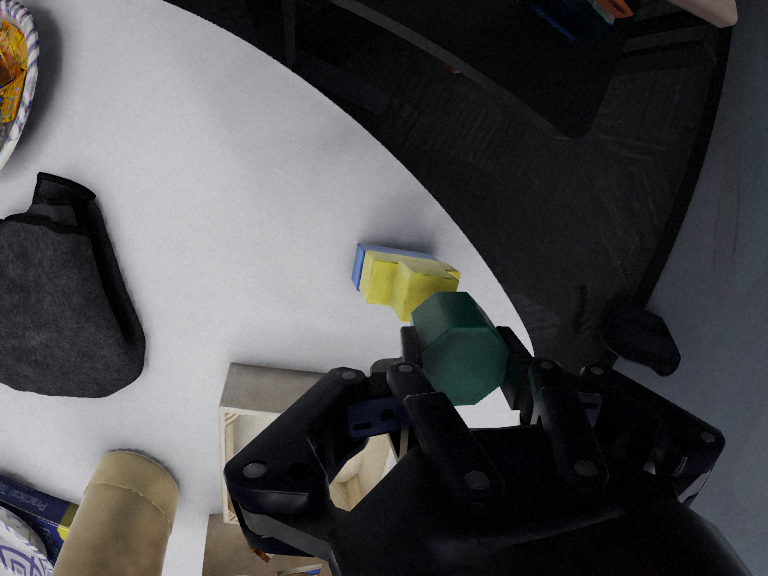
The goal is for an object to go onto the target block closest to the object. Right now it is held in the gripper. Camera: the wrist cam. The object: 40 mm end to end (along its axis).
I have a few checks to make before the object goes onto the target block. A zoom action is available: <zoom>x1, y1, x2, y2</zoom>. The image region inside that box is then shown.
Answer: <zoom>350, 270, 520, 440</zoom>
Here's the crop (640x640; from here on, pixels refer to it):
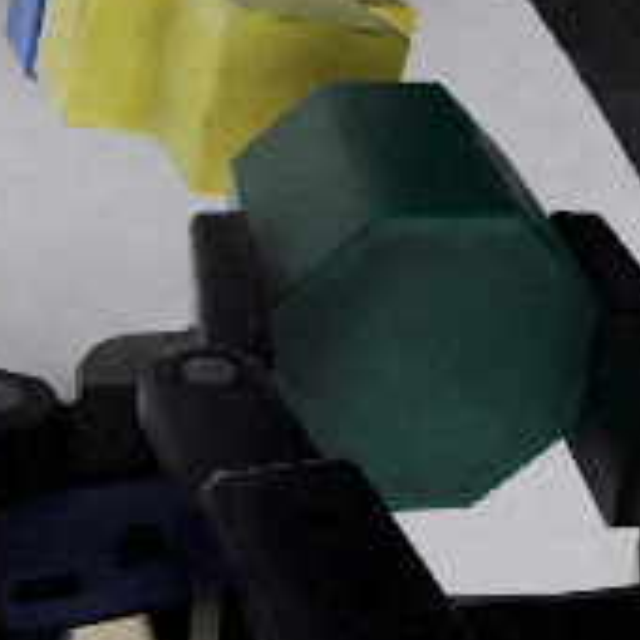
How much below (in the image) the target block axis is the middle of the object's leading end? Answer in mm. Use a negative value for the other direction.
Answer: +2
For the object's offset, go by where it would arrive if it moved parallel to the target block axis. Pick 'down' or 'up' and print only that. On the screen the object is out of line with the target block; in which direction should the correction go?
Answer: up
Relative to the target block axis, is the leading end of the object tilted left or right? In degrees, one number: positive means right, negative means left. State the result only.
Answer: +12
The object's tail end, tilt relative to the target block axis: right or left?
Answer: Left
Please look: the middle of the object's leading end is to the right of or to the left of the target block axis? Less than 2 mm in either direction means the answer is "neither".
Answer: Left
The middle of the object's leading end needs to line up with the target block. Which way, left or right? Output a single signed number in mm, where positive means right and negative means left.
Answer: +3
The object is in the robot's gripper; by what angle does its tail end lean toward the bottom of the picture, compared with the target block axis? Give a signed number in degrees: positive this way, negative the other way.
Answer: +1
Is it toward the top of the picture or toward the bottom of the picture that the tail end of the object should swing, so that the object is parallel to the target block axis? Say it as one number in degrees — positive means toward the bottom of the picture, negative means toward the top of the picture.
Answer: -1
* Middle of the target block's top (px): [302, 116]
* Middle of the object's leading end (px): [365, 213]
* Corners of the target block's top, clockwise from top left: [230, 6], [417, 37], [366, 217], [184, 196]
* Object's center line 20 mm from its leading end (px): [393, 284]
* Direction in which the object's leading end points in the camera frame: [-0.02, -0.33, 0.94]
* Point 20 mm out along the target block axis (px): [349, 165]
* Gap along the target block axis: 32 mm
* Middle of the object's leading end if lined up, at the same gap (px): [384, 200]
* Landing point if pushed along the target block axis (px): [285, 127]
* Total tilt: 12°
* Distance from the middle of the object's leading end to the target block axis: 3 mm
